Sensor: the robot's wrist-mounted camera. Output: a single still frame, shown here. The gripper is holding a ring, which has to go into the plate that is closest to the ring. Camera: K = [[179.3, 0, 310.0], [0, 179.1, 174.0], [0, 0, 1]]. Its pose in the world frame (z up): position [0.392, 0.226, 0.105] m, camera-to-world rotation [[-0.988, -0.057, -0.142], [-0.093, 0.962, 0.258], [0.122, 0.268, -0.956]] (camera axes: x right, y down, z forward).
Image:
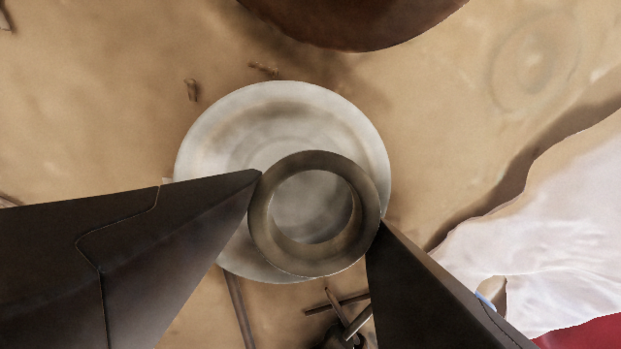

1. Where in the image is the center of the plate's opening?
x=290, y=198
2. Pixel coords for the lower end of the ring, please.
x=312, y=205
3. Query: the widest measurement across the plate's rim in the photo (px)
205
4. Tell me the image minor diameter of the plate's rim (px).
189
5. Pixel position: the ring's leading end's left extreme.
x=256, y=215
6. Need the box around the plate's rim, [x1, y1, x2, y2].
[181, 90, 385, 279]
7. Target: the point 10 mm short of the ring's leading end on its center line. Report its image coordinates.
x=314, y=214
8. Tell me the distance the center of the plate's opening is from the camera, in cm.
8.9 cm
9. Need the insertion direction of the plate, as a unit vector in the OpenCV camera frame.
[-0.12, -0.27, 0.96]
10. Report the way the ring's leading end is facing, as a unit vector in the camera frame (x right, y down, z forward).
[-0.06, -0.16, 0.98]
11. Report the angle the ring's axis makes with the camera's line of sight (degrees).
19.8
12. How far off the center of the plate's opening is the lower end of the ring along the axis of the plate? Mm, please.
10.3 mm
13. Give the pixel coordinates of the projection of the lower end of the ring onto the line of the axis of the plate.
x=290, y=207
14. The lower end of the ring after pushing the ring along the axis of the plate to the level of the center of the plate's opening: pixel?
x=309, y=196
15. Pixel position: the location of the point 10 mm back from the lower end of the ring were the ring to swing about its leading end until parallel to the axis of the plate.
x=316, y=217
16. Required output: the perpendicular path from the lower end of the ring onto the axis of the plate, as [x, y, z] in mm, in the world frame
[9.6, 1.2, 0.0]
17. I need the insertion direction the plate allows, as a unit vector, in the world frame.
[0.00, 0.00, -1.00]
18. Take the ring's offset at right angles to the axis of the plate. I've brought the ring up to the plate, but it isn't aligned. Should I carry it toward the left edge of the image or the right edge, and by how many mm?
The left edge, 9.6 mm
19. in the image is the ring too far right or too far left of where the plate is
too far right
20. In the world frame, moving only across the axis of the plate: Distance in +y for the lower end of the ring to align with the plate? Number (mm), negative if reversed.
1.2
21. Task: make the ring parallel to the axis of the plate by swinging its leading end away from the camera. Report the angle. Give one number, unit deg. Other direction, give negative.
-6.7
